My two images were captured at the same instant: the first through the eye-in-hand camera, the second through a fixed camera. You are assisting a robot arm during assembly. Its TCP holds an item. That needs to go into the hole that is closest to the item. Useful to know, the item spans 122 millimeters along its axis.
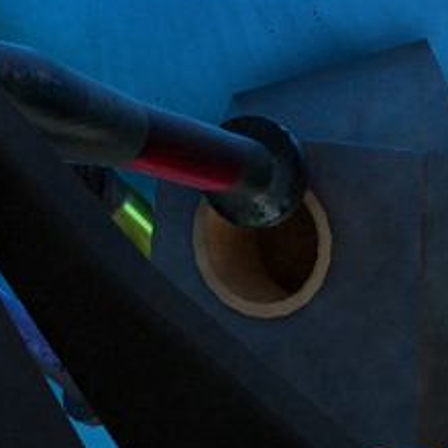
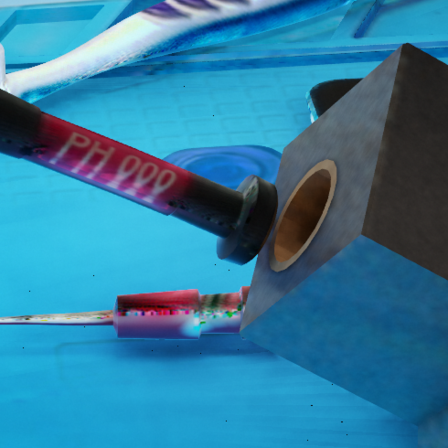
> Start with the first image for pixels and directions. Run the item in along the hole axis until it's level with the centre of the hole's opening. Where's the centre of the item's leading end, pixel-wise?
(269, 174)

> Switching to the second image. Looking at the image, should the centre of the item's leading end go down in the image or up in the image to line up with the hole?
up

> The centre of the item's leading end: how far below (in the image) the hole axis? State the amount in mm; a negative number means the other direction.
5

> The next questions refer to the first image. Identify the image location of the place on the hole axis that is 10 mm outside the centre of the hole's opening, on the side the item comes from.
(233, 238)

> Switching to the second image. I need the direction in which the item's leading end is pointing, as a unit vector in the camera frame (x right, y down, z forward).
[0.88, 0.36, 0.30]

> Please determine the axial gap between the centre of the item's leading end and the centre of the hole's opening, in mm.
3

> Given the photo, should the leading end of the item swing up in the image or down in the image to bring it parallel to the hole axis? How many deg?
5 degrees down

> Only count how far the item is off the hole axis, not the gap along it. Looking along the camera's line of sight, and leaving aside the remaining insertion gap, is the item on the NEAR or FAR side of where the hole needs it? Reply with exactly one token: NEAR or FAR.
FAR

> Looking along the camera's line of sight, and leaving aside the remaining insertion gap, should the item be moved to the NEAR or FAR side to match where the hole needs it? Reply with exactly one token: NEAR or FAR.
NEAR

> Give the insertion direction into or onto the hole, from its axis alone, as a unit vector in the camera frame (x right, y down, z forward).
[0.84, 0.44, 0.32]

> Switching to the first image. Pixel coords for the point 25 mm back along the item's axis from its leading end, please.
(180, 150)

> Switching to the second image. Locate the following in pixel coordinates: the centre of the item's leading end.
(260, 226)

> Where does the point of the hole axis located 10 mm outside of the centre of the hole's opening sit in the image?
(249, 187)

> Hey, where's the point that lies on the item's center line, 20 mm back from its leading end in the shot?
(151, 181)

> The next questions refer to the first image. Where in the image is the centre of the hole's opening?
(260, 238)

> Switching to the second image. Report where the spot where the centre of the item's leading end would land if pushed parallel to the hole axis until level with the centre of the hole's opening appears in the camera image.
(275, 234)

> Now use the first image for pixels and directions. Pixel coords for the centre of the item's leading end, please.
(262, 173)

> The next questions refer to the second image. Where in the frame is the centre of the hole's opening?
(302, 215)

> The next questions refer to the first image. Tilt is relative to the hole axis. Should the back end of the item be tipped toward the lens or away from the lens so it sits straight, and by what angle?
Toward the lens, 3°
